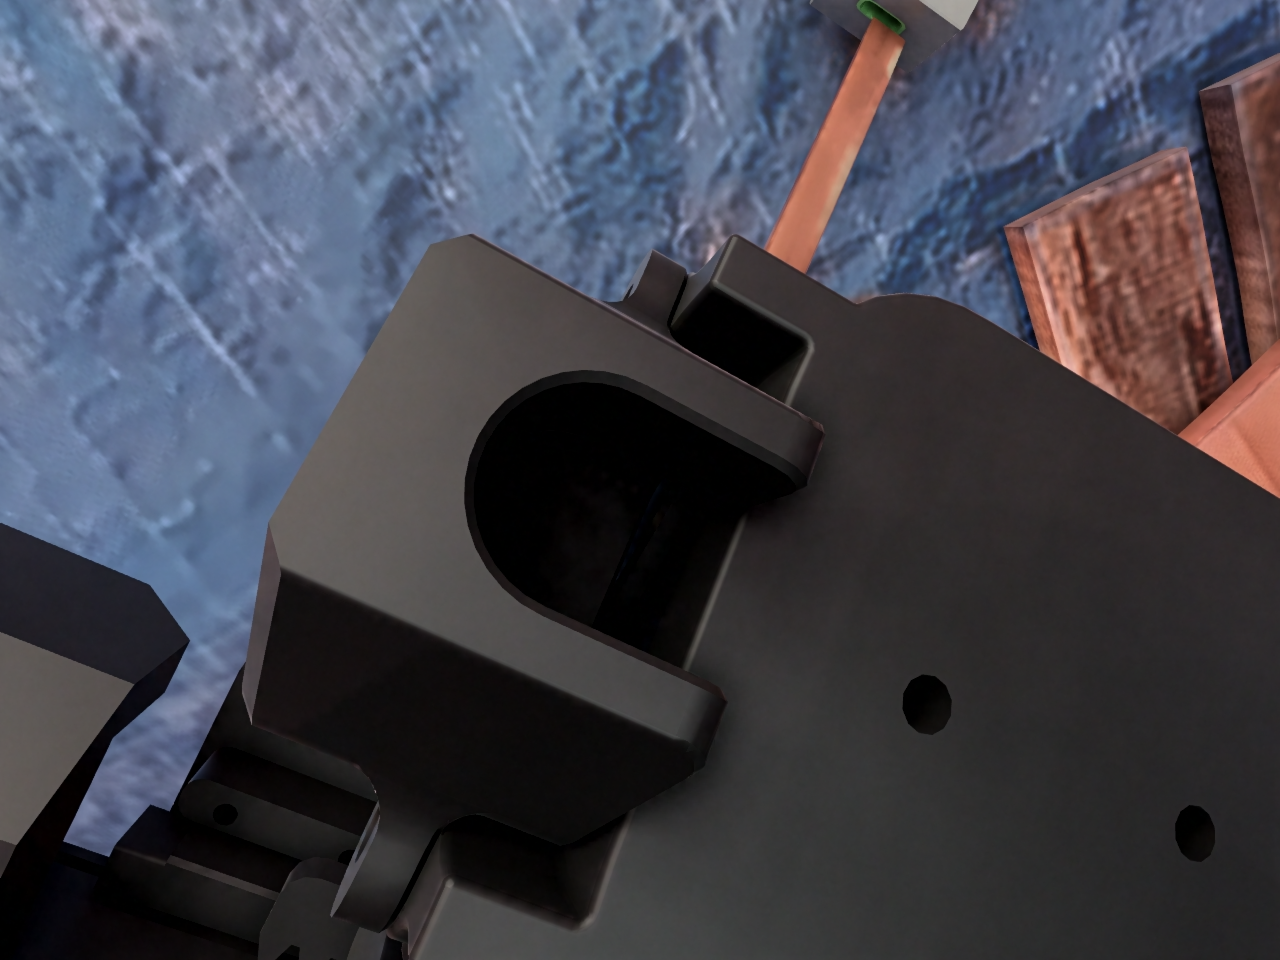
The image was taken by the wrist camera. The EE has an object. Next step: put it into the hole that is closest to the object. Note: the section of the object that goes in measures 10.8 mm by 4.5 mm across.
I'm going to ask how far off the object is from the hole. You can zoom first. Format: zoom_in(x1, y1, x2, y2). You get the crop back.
zoom_in(800, 0, 1000, 200)
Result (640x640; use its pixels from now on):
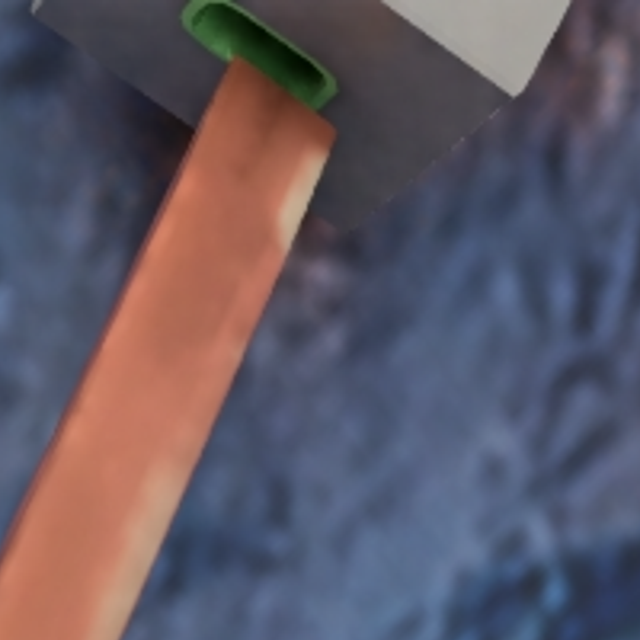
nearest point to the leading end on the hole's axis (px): [244, 79]
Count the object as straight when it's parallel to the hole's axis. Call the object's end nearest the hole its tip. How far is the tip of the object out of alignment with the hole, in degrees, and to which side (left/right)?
2 degrees, left
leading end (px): [285, 94]
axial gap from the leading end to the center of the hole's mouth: 2.4 mm
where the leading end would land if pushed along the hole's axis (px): [299, 67]
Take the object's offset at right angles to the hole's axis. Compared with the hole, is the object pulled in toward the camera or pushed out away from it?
Pulled in
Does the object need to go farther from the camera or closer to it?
Farther from the camera, by 0.7 mm.
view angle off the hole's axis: 57 deg
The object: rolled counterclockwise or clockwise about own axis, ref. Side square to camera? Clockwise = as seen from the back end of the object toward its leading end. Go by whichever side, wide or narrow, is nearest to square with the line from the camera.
clockwise
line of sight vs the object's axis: 43 deg
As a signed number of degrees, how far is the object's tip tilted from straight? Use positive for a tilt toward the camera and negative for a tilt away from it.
-14°
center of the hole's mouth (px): [258, 52]
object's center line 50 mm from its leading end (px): [50, 597]
